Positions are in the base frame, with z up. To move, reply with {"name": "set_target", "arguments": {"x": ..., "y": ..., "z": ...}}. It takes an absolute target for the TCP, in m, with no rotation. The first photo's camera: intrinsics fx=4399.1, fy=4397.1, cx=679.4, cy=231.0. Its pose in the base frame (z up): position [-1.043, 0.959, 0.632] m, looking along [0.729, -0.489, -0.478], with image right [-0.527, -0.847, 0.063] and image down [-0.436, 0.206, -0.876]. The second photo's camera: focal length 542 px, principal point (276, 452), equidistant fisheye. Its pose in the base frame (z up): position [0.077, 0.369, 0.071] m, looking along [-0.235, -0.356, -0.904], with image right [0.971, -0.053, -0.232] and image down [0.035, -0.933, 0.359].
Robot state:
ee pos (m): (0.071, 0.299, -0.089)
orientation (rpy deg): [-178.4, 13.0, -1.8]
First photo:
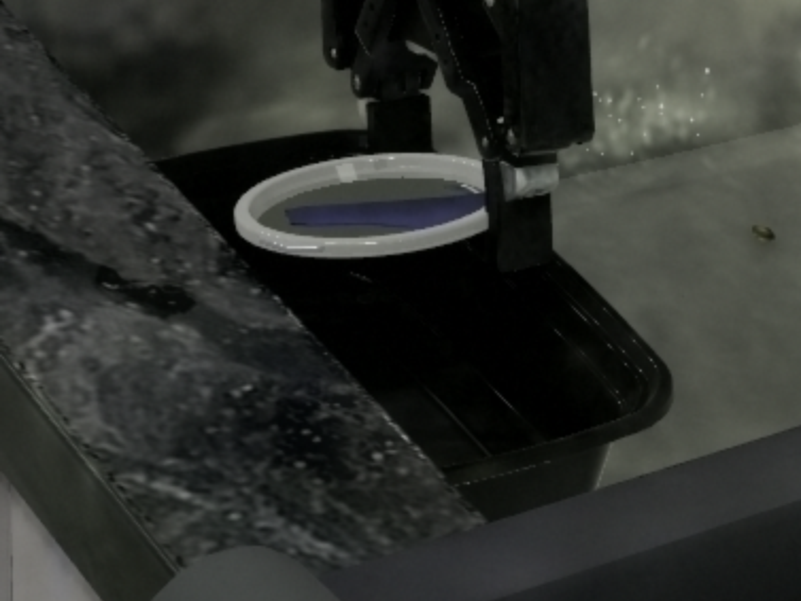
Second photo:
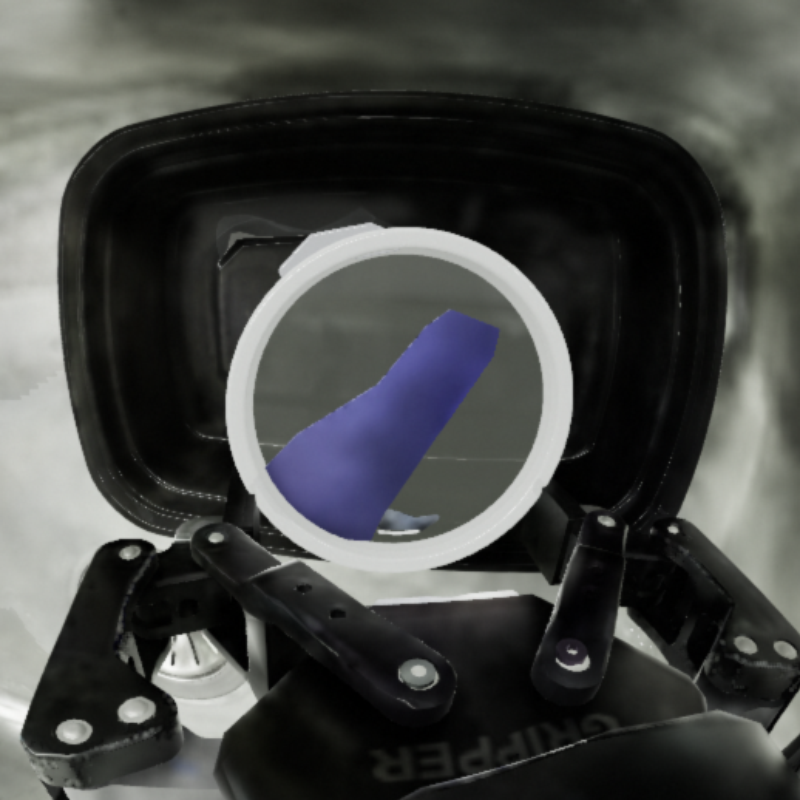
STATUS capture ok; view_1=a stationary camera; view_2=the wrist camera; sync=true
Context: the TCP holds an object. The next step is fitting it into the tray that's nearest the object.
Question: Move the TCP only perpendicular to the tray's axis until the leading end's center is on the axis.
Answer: {"name": "set_target", "arguments": {"x": 0.067, "y": 0.313, "z": -0.089}}
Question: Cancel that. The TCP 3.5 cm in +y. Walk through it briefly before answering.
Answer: Now at (0.071, 0.299, -0.089)
Move by (0.000, 0.035, 0.000)
x: 0.071 + 0.000 = 0.071
y: 0.299 + 0.035 = 0.334
z: -0.089 + 0.000 = -0.089
So: {"name": "set_target", "arguments": {"x": 0.071, "y": 0.334, "z": -0.089}}
